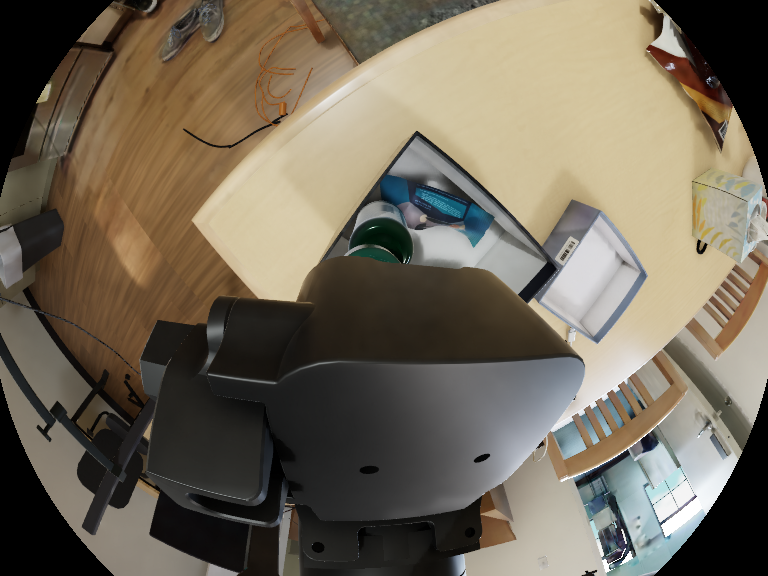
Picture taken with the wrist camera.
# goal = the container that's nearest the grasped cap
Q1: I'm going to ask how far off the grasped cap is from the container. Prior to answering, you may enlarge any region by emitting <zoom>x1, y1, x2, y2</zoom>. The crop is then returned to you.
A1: <zoom>310, 220, 420, 330</zoom>
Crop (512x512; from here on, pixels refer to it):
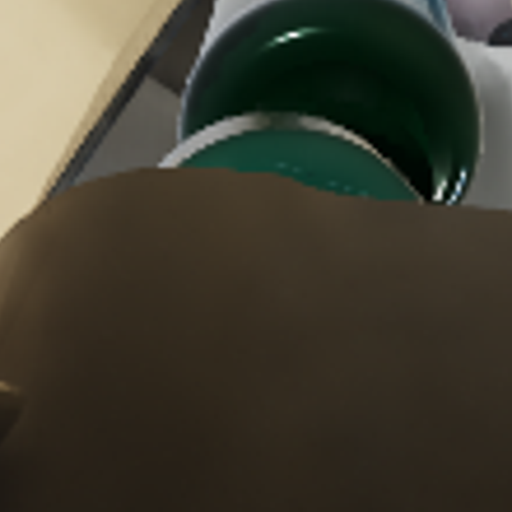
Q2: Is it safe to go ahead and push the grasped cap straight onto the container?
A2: No. Swing the grasped cap's rear end 6° to the left and 12° away from the viewer, pivoting on its leading end. Shift the grasped cap 7.8 mm to the right. Then slide it straight on.
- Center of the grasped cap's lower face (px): [272, 259]
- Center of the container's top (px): [331, 200]
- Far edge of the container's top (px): [326, 294]
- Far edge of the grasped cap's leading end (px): [271, 399]
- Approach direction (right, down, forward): [-0.01, -0.47, 0.88]
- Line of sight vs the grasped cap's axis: 15°
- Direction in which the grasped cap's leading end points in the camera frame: [-0.13, -0.29, 0.95]
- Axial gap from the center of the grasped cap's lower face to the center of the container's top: 20.2 mm
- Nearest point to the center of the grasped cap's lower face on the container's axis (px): [331, 259]
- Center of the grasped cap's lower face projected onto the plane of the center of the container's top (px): [278, 199]
